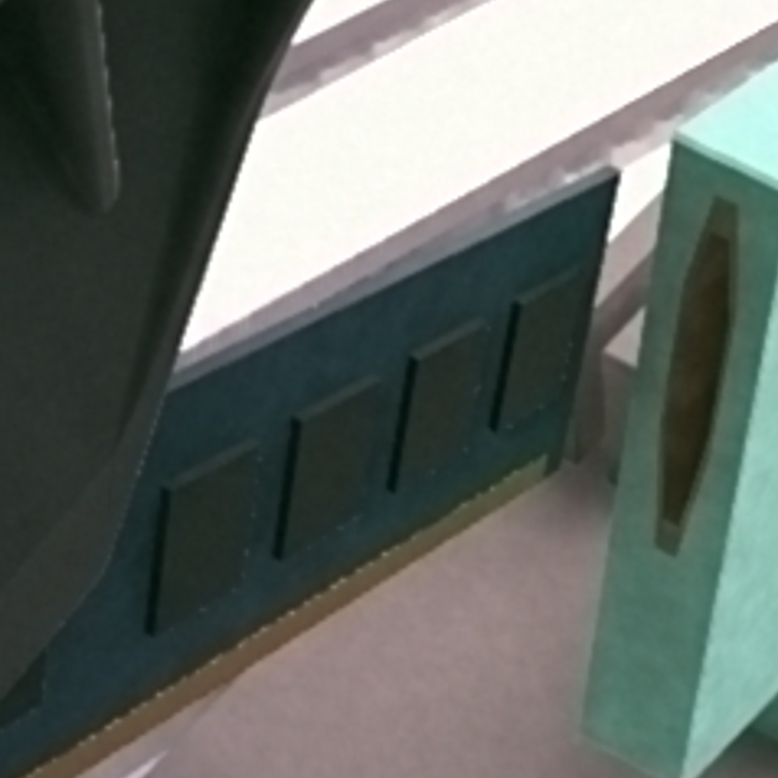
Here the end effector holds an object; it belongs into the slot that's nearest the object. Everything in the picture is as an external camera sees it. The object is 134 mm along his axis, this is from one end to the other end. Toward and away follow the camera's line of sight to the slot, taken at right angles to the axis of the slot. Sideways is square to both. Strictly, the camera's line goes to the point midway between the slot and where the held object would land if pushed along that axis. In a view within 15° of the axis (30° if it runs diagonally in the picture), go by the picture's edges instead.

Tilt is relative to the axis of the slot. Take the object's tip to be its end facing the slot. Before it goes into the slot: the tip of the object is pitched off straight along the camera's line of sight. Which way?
Away from the lens
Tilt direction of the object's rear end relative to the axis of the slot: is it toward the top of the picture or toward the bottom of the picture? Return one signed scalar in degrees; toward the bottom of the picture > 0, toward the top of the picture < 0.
-4
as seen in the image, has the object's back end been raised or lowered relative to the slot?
it's been raised.
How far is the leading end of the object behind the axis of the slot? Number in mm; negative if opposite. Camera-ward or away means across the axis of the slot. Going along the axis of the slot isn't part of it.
3.1
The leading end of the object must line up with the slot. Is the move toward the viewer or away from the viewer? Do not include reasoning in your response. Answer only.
Toward
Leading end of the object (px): (584, 321)
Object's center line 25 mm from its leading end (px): (397, 428)
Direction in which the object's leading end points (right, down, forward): [0.45, -0.36, 0.82]
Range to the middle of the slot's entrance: 21.5 cm
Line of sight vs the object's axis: 41°
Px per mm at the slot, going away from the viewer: 8.4
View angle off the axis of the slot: 45°
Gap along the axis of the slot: 2.5 mm
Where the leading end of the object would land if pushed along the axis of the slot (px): (600, 309)
